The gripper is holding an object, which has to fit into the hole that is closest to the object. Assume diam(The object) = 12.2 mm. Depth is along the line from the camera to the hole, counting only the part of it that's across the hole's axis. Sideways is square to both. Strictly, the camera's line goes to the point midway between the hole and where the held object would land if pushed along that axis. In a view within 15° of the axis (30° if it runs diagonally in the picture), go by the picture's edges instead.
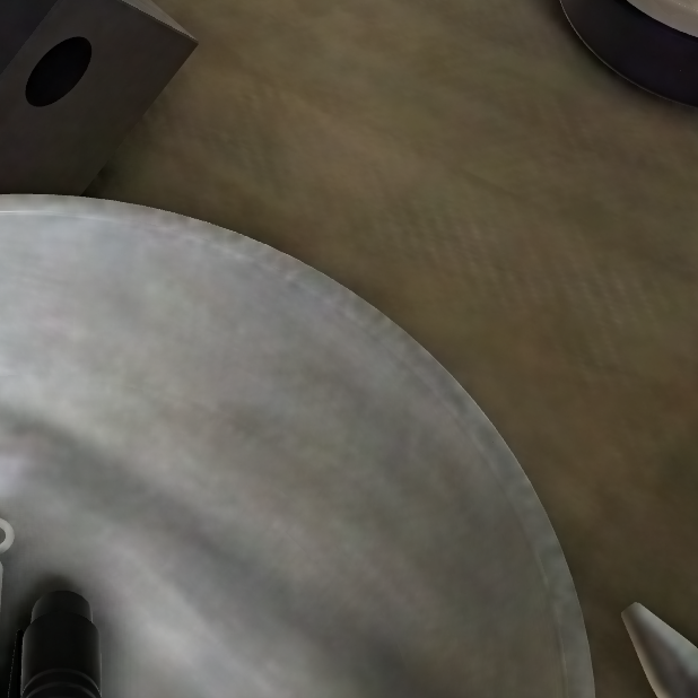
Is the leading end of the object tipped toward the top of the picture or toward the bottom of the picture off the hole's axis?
up

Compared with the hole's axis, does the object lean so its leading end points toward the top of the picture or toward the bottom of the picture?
up

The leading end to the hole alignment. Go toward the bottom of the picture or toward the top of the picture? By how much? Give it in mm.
1.5 mm up

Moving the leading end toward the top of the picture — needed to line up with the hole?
yes

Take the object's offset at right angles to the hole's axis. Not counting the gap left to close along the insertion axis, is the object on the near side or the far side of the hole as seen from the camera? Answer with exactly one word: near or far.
far

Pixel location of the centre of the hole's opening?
(58, 72)

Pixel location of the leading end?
(628, 607)

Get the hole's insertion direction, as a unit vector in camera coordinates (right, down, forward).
[-0.65, -0.60, 0.47]

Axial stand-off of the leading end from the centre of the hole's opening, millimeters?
117.9 mm

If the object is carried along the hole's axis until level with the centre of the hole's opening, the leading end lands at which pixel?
(56, 83)

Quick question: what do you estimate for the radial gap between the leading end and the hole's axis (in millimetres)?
2.5
